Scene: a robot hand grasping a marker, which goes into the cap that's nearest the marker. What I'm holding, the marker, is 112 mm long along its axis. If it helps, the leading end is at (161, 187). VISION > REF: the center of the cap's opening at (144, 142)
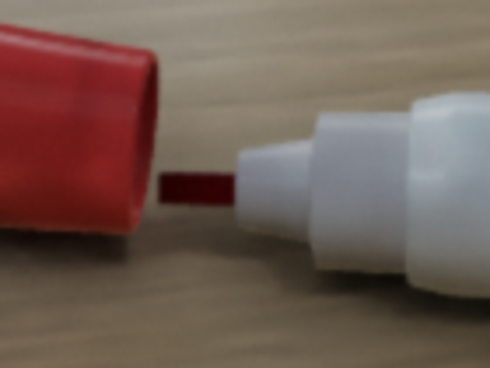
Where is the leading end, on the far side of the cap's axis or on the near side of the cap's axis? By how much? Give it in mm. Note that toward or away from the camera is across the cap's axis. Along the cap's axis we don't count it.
Hard to tell from this view: probably between 2.0 mm to the near side and 9.0 mm to the far side. I'd look again from closer, or from another side.

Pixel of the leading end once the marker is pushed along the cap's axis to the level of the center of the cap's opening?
(139, 185)

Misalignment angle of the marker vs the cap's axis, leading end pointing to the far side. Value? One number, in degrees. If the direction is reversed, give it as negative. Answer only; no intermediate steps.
+3

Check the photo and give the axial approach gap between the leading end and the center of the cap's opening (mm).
1.8 mm

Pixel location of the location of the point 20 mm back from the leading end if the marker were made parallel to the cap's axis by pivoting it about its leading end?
(402, 215)

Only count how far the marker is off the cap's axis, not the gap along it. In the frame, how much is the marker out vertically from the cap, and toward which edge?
3.5 mm, toward the bottom edge

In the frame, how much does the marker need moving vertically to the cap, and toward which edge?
3.5 mm, toward the top edge

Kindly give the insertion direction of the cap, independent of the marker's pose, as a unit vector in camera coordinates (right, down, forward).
[-0.99, -0.11, 0.09]

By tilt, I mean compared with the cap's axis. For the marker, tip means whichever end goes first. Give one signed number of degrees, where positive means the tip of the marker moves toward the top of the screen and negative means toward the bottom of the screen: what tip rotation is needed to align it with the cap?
5

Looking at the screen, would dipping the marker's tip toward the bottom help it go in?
No

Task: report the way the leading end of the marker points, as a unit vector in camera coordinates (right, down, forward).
[-0.99, -0.02, 0.14]
